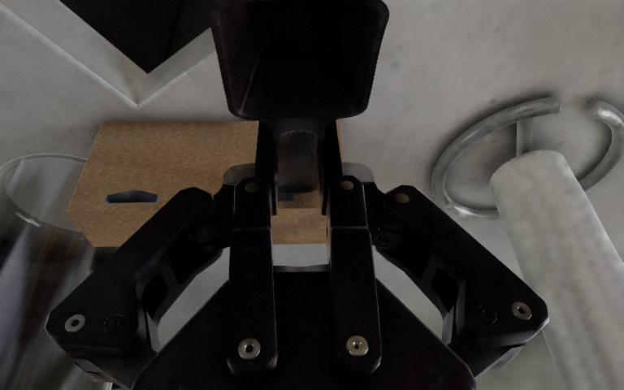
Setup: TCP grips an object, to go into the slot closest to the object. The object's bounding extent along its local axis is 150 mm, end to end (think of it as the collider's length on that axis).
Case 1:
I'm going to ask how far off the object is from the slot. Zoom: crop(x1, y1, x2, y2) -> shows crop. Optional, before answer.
crop(190, 0, 430, 240)
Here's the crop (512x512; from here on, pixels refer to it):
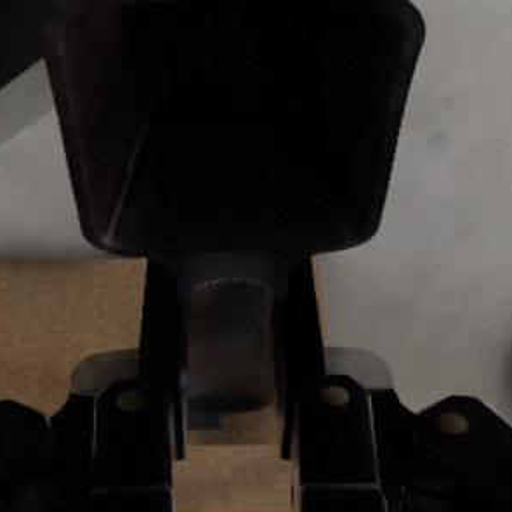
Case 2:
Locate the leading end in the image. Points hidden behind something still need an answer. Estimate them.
(224, 410)
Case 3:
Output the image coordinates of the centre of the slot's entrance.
(168, 417)
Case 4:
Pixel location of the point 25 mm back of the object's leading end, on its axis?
(223, 376)
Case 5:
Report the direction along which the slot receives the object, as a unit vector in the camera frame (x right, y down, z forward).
[-0.02, 0.60, 0.80]
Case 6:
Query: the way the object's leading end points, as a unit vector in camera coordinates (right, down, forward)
[-0.03, 0.31, 0.95]
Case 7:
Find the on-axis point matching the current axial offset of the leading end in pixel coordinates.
(167, 412)
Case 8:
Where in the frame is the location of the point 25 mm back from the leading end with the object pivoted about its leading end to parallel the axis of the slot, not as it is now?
(223, 347)
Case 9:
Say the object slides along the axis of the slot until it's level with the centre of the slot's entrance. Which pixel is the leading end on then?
(224, 415)
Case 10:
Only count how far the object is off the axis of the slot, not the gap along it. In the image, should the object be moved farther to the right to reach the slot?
No
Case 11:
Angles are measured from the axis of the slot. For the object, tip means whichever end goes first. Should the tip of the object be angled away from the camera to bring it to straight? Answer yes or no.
no
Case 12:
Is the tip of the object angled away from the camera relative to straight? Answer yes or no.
yes
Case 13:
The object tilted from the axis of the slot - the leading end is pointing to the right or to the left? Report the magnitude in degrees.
1 degree right
